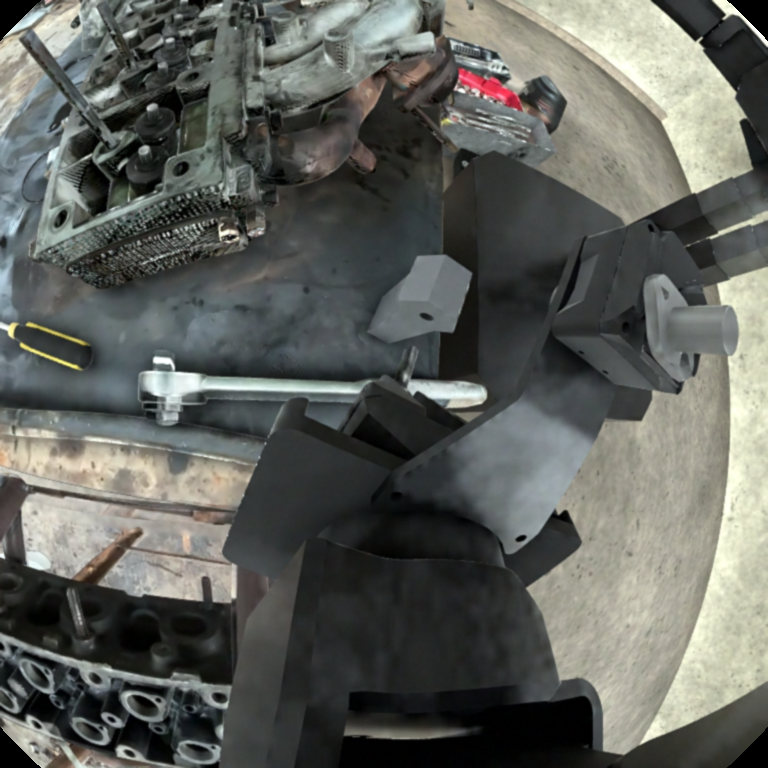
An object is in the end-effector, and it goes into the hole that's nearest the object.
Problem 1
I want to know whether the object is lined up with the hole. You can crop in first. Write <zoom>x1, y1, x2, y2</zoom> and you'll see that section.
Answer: <zoom>350, 290, 470, 410</zoom>
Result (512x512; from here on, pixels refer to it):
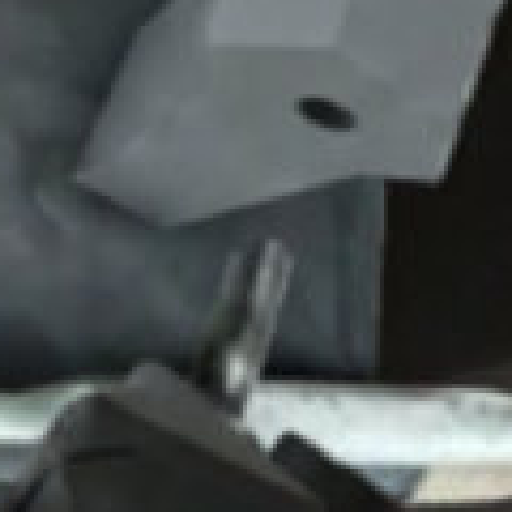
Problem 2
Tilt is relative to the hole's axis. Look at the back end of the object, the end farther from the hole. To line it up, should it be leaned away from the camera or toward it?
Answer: Away
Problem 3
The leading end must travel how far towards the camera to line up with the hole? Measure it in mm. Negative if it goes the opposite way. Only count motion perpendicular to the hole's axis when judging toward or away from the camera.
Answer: +9.8
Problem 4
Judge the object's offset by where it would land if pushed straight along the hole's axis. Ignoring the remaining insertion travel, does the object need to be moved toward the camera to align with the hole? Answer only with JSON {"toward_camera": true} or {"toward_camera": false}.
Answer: {"toward_camera": true}
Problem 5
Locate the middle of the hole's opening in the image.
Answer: (326, 114)
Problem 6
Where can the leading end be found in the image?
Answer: (262, 256)
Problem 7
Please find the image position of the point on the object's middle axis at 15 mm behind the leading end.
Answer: (237, 336)
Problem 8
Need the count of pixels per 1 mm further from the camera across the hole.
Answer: 3.1
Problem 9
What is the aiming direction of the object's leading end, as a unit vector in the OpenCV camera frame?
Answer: [0.26, -0.75, 0.60]
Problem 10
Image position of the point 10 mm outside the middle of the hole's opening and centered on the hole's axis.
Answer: (301, 179)
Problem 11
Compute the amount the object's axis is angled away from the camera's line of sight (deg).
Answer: 46
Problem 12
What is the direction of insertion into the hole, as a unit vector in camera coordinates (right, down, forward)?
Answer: [0.37, -0.91, 0.20]
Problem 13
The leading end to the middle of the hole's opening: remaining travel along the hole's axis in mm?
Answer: 18.5 mm
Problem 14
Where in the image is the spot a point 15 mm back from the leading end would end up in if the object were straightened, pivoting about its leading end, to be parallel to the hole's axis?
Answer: (223, 355)
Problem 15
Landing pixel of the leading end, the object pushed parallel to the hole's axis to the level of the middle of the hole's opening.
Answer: (308, 138)
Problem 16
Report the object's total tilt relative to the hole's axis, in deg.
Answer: 25
